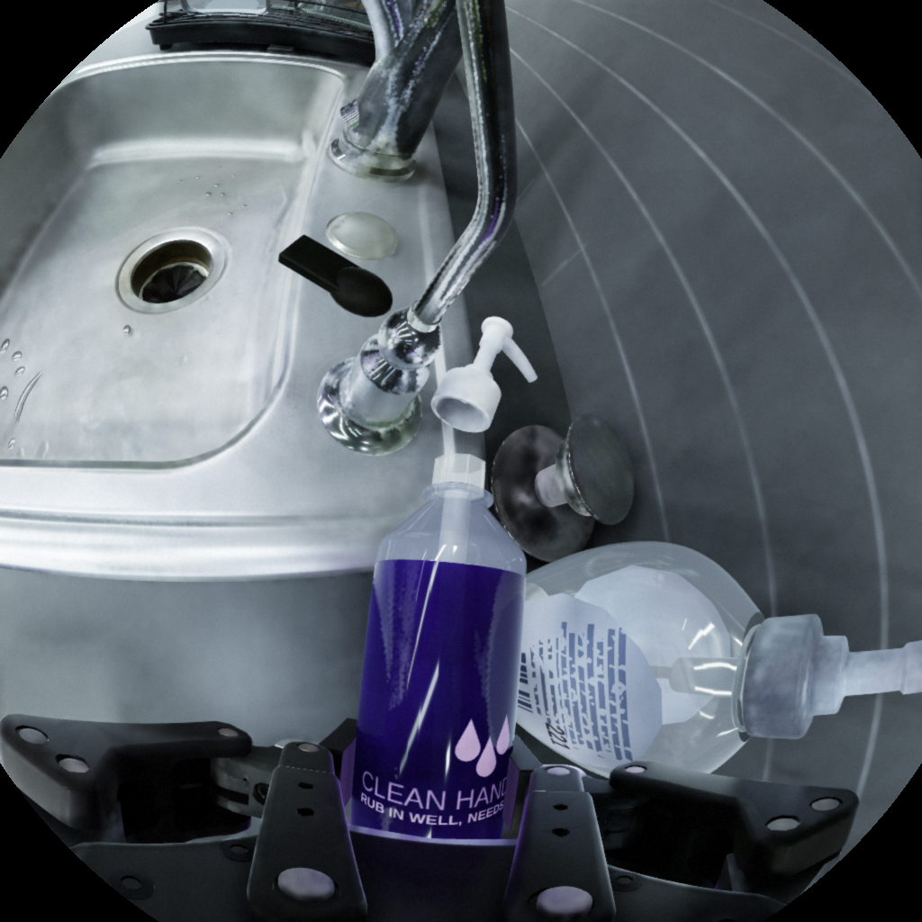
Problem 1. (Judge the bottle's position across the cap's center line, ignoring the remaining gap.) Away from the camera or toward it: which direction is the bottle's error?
Toward the camera.
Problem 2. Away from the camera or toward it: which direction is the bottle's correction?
Away from the camera.
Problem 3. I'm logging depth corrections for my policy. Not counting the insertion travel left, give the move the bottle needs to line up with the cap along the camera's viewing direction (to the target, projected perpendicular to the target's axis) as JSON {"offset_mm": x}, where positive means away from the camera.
{"offset_mm": 2.8}
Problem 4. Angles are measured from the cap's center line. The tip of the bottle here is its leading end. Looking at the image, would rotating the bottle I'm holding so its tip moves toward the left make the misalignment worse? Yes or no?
Yes
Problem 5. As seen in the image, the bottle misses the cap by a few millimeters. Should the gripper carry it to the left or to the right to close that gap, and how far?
To the left, 7.4 mm
